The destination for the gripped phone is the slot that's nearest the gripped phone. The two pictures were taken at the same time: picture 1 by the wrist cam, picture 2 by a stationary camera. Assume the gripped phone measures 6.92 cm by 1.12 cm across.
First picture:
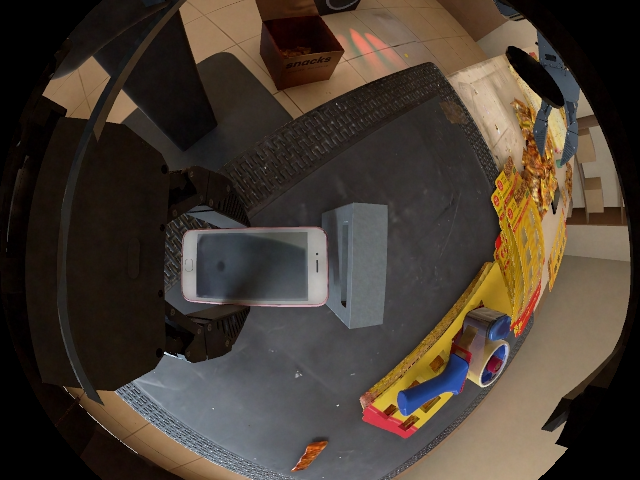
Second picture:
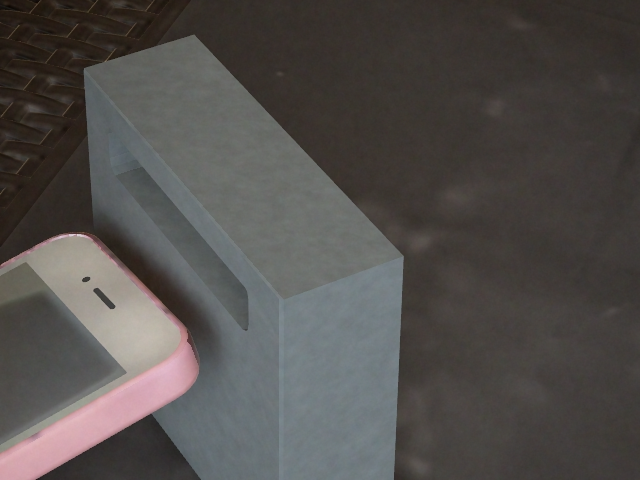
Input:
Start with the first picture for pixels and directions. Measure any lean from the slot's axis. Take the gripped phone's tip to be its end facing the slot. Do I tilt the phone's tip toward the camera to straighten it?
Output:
No.
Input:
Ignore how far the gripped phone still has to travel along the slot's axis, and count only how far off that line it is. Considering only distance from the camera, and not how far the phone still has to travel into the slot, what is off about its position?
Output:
It is too far from the camera
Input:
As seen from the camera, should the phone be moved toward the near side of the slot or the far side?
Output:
near
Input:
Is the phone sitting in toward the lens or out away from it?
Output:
out
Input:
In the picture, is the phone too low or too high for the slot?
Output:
It's too low in the picture.
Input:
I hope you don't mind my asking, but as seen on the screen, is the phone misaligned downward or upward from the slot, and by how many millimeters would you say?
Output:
Downward, 0.8 mm
